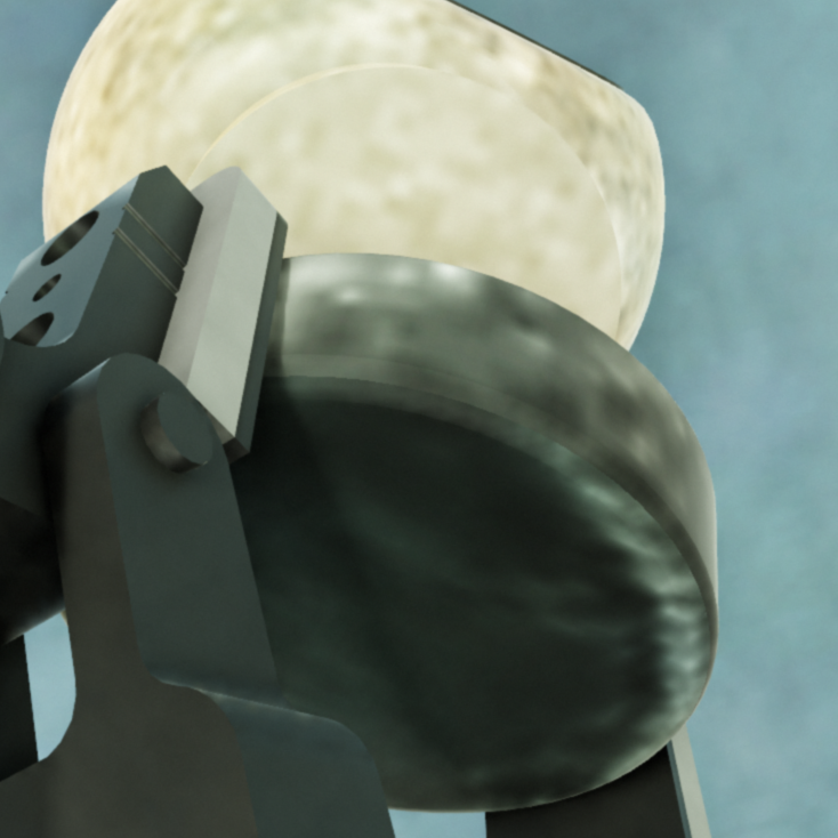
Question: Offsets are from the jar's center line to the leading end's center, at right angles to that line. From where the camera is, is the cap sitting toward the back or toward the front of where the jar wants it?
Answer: back
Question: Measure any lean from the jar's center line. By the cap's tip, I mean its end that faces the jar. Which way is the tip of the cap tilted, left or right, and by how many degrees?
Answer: Right, 21 degrees
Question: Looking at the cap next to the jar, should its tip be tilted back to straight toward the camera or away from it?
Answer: Its tip should be tilted back away from the camera.
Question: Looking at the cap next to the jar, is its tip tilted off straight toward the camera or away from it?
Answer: Its tip is tilted off toward the camera.
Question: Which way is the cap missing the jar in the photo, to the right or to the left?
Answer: It's missing it to the left.
